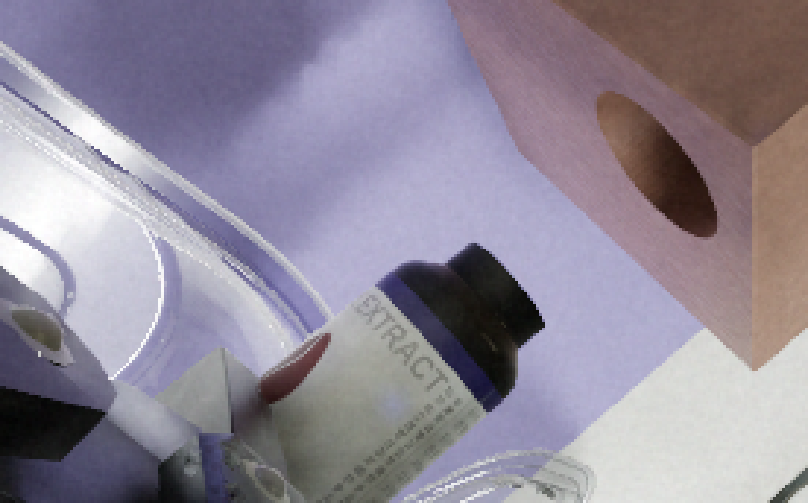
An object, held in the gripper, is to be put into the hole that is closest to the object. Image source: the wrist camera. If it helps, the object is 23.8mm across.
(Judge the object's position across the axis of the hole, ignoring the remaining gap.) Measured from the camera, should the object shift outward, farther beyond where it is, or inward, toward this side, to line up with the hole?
Outward

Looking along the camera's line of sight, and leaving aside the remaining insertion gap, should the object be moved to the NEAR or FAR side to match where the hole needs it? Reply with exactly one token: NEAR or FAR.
FAR

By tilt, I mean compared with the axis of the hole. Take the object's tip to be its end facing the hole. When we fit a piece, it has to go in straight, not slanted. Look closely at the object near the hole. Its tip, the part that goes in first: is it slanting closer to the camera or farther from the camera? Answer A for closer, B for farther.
B

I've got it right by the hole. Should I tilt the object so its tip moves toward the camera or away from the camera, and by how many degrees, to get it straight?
Tip toward the camera, 7°

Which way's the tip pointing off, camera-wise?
Away from the camera.
